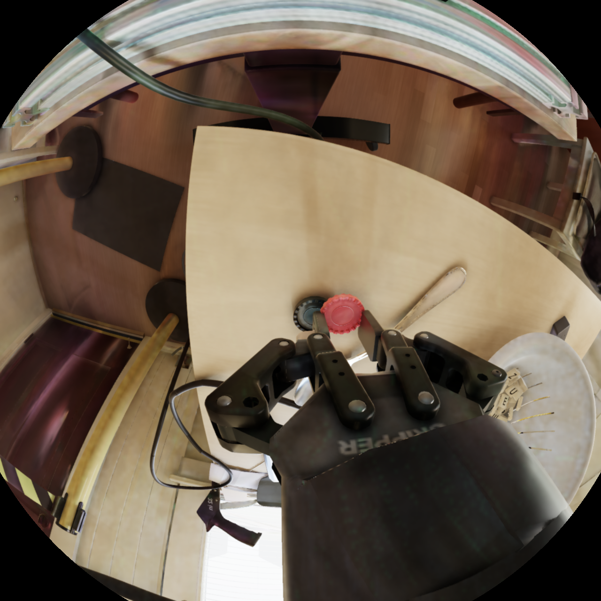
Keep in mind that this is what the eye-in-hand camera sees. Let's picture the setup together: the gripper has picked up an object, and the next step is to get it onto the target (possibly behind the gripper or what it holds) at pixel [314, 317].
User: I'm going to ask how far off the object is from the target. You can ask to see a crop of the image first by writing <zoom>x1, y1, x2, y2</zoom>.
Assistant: <zoom>280, 210, 430, 360</zoom>
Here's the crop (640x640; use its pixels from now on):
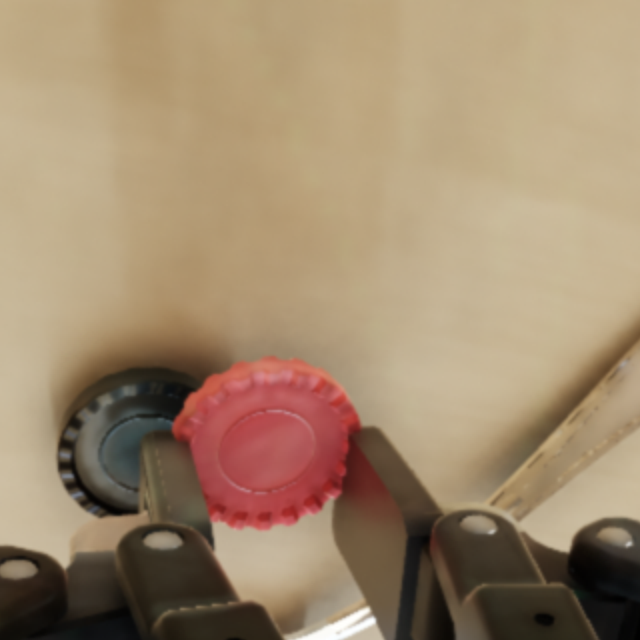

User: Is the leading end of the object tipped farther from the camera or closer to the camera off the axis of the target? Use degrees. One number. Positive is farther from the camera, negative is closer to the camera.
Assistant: 0

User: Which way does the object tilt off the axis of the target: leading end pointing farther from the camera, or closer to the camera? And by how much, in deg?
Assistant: 0°

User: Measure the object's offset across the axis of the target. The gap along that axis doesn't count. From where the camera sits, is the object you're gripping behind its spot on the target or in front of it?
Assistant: In front

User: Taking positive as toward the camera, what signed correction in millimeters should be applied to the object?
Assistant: -4.1 mm

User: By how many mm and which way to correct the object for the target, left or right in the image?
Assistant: 20.3 mm left

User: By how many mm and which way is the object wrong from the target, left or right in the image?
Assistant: 20.3 mm right
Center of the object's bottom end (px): [263, 438]
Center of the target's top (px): [147, 459]
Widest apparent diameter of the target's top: 180 px
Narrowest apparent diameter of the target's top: 148 px
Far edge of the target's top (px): [165, 527]
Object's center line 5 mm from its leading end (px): [269, 455]
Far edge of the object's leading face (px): [276, 510]
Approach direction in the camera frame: [-0.04, -0.51, 0.86]
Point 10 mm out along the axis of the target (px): [152, 493]
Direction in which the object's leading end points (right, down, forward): [-0.05, -0.51, 0.86]
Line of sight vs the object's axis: 36°
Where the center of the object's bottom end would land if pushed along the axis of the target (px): [255, 414]
